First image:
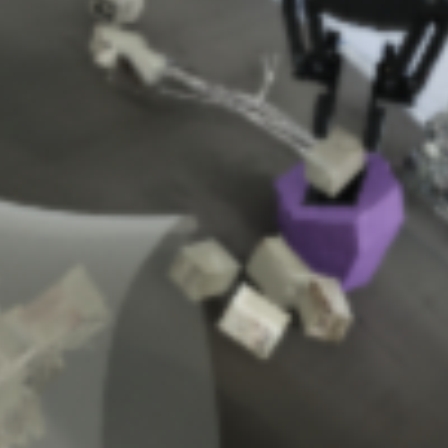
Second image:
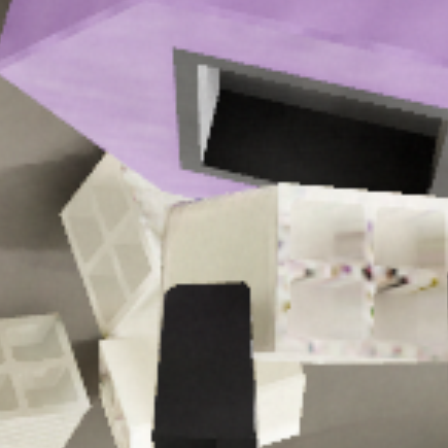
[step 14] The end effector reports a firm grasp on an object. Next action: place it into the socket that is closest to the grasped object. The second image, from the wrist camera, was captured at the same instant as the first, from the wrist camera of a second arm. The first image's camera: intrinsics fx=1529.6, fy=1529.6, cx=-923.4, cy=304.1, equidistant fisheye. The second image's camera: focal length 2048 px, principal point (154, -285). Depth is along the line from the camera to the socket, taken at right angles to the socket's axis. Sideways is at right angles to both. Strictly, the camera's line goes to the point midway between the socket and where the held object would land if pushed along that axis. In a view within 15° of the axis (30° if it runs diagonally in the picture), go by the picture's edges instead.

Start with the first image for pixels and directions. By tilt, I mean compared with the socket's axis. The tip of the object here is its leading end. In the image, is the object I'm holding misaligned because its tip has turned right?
No
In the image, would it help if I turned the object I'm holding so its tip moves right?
Yes
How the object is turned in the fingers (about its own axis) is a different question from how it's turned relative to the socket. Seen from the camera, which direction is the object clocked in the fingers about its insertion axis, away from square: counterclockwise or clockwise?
clockwise
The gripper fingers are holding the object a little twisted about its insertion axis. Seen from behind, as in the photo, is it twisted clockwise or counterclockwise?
Clockwise
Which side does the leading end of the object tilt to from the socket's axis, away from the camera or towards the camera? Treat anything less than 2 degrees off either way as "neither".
Away
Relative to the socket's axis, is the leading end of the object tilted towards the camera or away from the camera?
Away
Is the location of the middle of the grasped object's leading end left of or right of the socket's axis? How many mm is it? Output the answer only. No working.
0.2 mm right
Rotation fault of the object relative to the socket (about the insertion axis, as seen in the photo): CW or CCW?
CW
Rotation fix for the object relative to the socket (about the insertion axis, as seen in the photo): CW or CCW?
CCW
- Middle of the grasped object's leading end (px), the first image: (334, 172)
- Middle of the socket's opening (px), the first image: (336, 183)
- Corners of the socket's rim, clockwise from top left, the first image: (320, 164), (364, 165), (352, 203), (306, 202)
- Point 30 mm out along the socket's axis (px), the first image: (326, 124)
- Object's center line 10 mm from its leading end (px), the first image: (334, 155)
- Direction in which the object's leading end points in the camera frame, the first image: [0.55, 0.63, 0.55]
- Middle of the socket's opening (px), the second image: (316, 144)
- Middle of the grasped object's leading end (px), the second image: (304, 201)
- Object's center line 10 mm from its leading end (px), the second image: (302, 315)
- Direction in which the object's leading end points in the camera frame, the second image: [0.04, -0.95, 0.32]
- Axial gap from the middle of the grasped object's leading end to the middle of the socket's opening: 5.6 mm
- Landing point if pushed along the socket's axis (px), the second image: (316, 143)
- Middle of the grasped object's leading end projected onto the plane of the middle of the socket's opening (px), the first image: (336, 183)
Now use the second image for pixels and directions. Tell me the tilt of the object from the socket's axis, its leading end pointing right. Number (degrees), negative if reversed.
-11
